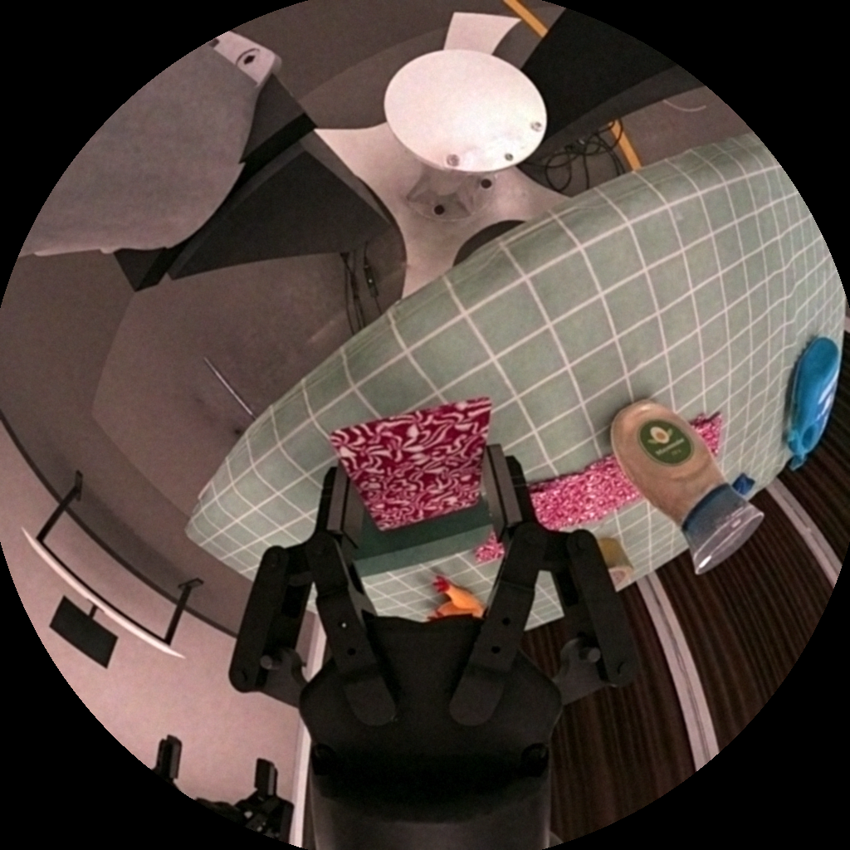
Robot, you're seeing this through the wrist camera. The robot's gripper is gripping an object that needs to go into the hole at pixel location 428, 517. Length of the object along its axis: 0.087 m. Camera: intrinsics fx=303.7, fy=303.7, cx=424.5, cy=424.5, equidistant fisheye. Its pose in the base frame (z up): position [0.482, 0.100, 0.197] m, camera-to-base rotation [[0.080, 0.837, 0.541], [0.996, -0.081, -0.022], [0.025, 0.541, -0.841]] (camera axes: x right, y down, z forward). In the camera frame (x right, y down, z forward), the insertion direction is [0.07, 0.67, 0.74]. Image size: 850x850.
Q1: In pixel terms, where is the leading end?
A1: (429, 518)
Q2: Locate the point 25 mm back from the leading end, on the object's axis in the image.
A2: (425, 498)
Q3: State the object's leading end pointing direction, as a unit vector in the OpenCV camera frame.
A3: [0.08, 0.64, 0.76]
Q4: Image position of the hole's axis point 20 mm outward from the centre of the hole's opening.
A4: (426, 504)
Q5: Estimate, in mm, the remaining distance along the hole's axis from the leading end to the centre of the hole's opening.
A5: 34.6 mm
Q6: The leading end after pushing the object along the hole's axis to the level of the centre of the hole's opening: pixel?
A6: (432, 539)
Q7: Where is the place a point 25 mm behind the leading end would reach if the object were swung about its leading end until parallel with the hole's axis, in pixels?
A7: (426, 497)
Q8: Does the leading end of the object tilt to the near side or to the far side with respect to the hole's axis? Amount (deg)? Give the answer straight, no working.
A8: 1° to the far side
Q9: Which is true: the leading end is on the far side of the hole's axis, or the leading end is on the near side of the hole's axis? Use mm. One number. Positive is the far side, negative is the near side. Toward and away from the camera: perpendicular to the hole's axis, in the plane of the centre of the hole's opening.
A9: -16.3
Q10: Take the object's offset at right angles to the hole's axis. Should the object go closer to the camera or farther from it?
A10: Farther
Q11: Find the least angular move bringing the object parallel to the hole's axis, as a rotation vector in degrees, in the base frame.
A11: [0, -2, -1]
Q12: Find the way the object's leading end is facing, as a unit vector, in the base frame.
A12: [0.96, 0.02, -0.29]
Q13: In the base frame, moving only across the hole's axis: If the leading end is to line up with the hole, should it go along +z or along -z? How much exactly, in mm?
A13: 15.7 mm -z
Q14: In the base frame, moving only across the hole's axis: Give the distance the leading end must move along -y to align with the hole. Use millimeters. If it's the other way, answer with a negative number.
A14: 2.0
